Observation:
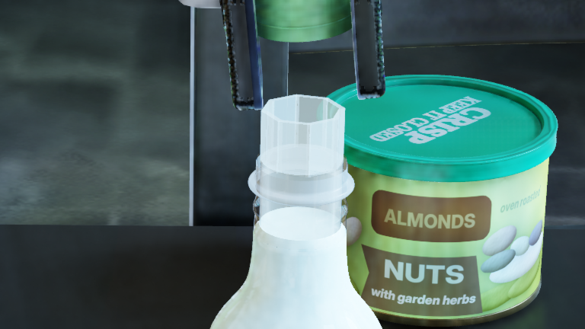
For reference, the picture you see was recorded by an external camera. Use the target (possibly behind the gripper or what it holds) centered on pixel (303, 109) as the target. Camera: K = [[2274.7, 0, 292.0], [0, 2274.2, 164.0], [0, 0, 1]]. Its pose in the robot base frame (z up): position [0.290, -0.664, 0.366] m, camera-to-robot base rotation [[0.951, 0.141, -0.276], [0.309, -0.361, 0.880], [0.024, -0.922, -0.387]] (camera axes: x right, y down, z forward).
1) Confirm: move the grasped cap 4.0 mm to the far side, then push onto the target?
Not yet. Swing the grasped cap's upper end 6° right, pivoting on its lower end. Then make that move, and guide it straight on.

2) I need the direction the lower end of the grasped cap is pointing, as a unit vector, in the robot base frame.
[0.09, 0.05, -1.00]

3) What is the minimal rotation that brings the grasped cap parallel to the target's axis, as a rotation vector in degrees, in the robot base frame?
[-3, 5, 0]

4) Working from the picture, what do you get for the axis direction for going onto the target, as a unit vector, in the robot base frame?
[0.00, 0.00, -1.00]

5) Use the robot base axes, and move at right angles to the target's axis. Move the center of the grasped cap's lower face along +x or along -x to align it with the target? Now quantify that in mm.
0.7 mm -x
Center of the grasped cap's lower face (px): x=303, y=23
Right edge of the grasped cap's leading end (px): x=357, y=19
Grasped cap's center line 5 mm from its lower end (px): x=302, y=3
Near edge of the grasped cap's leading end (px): x=303, y=42
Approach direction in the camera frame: [-0.02, 0.92, 0.39]
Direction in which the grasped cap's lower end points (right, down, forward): [0.07, 0.91, 0.40]
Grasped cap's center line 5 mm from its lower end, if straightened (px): x=304, y=3
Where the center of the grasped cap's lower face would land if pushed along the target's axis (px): x=301, y=115
